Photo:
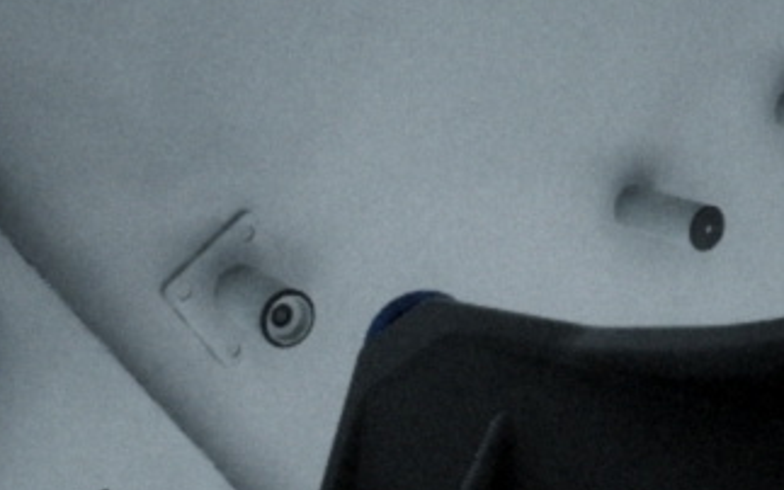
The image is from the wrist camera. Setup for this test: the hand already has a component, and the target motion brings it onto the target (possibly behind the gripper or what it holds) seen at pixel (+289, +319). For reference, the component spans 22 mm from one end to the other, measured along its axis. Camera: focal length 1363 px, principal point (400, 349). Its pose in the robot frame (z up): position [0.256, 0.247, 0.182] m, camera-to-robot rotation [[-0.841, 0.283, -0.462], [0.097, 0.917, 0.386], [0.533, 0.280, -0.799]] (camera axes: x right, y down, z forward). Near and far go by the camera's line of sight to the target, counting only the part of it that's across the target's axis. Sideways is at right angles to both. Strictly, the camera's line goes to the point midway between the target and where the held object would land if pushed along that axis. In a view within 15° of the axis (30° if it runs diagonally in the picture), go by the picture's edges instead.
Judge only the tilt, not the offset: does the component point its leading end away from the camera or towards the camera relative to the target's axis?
Away
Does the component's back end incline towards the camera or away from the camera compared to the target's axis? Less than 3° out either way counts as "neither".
Towards
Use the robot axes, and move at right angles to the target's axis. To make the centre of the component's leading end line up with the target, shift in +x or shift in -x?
+x
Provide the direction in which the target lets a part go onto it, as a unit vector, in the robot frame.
[0.00, 0.00, -1.00]
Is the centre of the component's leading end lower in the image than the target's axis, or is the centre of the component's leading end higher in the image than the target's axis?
Higher
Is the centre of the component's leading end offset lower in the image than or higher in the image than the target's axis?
Higher
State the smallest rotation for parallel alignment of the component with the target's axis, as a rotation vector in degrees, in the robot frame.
[2, -15, 0]
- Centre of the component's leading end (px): (418, 344)
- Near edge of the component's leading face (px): (372, 316)
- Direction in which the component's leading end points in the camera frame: [-0.30, -0.38, 0.87]
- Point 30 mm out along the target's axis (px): (406, 385)
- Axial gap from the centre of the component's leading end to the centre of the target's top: 28.5 mm
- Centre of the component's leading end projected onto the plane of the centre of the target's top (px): (305, 286)
